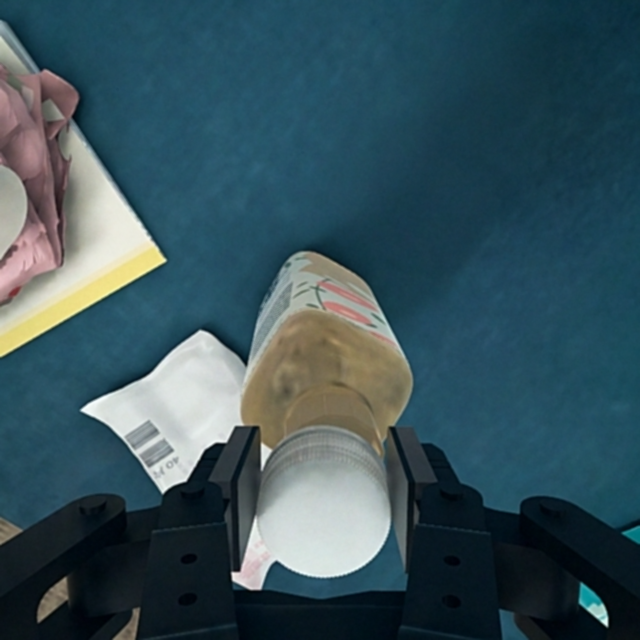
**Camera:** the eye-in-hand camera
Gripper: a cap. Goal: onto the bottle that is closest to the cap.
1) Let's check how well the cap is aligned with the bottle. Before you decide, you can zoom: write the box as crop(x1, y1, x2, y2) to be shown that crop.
crop(150, 360, 390, 600)
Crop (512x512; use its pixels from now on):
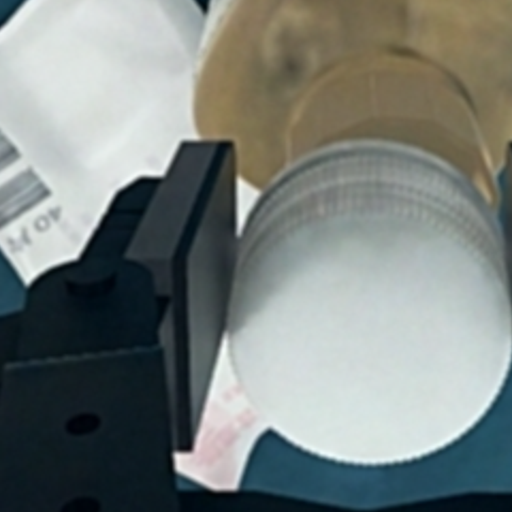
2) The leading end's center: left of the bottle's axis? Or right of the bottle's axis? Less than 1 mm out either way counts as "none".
left
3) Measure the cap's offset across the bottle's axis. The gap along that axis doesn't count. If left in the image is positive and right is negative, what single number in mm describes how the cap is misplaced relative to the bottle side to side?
+4 mm
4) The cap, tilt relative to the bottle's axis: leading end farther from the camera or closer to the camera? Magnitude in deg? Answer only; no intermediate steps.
farther, 6°
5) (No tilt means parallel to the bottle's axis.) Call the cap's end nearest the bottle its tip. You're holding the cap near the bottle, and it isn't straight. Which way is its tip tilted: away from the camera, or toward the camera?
away
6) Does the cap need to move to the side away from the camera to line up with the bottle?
No
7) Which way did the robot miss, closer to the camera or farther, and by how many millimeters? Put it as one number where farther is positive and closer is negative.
+2 mm
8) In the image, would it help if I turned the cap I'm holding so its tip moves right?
No
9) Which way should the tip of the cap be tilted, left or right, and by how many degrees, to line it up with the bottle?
Left, 3 degrees
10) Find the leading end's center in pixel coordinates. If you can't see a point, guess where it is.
(370, 264)
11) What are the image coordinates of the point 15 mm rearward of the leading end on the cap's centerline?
(370, 324)
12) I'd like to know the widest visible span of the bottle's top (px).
217 px
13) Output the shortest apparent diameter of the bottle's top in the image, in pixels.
187 px
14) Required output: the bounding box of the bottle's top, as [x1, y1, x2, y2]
[283, 115, 499, 304]
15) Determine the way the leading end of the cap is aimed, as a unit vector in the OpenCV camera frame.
[0.01, -0.20, 0.98]
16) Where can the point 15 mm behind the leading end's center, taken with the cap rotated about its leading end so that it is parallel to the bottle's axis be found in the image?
(376, 335)
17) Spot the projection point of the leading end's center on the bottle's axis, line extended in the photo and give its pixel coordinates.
(396, 249)
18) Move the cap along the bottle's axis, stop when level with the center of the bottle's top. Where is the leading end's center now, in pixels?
(367, 227)
